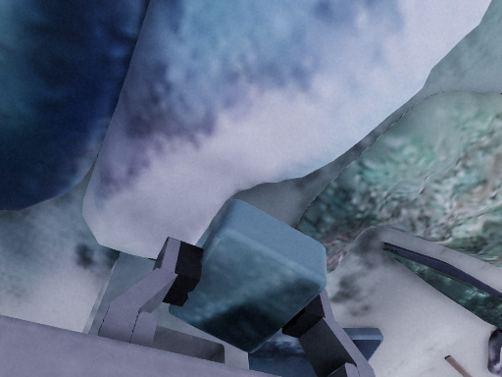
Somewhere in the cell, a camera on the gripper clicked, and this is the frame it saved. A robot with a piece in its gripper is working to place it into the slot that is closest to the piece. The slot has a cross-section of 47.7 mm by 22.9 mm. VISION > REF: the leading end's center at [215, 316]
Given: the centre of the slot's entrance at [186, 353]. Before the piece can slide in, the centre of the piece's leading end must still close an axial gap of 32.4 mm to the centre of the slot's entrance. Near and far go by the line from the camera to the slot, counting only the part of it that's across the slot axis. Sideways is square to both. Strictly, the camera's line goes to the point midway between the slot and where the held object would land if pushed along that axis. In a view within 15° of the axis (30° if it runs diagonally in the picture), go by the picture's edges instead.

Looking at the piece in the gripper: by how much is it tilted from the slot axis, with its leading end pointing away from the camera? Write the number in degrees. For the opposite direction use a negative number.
10.9
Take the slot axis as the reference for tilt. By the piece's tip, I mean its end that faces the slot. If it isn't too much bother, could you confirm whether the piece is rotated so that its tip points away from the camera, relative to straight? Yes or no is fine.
Yes
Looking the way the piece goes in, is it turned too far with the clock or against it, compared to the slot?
With it
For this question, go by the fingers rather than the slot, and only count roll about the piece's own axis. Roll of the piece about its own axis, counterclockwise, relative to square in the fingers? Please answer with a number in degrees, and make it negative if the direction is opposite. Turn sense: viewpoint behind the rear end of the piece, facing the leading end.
-12.7
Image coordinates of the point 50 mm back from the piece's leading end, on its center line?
[263, 255]
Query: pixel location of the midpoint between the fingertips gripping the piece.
[244, 270]
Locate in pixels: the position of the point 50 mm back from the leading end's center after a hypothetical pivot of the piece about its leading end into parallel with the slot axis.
[271, 245]
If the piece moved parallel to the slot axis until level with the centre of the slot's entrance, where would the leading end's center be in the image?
[185, 353]
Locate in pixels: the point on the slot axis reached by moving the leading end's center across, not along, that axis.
[215, 316]
